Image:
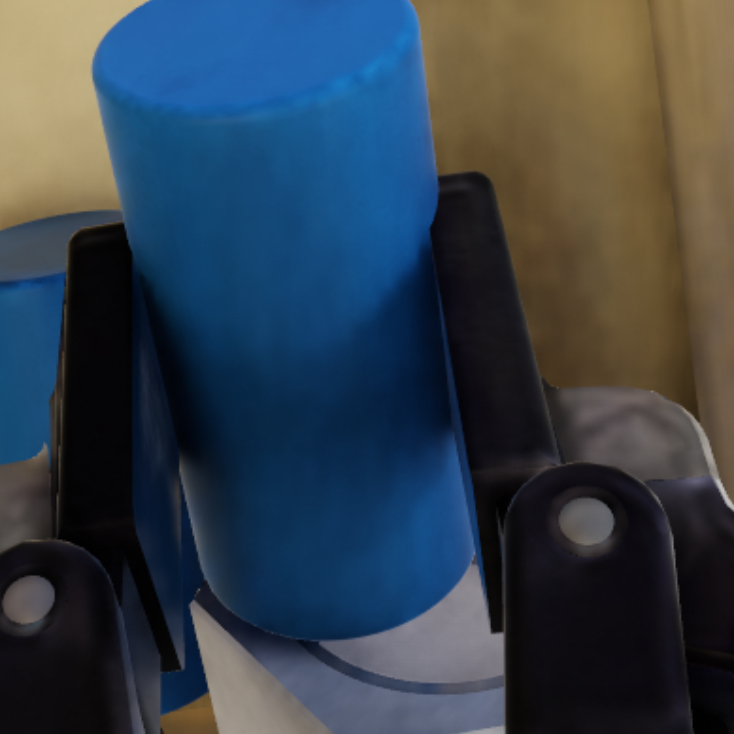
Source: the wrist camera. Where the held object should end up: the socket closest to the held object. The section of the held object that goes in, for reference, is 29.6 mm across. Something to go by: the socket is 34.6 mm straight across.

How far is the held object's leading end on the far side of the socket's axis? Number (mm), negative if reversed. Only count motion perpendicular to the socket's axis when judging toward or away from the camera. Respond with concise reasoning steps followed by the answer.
Leading end at (338, 539), socket at (446, 553)
Gap along the axis ≈ 1.1 mm
Pushed straight in, it lands at (340, 547)
Its miss has a component of 20.4 px to the far side
Scale that way ≈ 6.72 px/mm
Offset = 20.4 / 6.72 = 3.0 mm
So: 3.0

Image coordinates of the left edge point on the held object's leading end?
(200, 558)

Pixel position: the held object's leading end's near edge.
(351, 645)

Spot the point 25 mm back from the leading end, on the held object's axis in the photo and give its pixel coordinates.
(305, 348)

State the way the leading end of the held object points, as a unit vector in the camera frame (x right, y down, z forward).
[0.17, 0.88, 0.45]

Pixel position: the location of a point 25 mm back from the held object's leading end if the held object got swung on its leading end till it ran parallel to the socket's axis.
(305, 346)
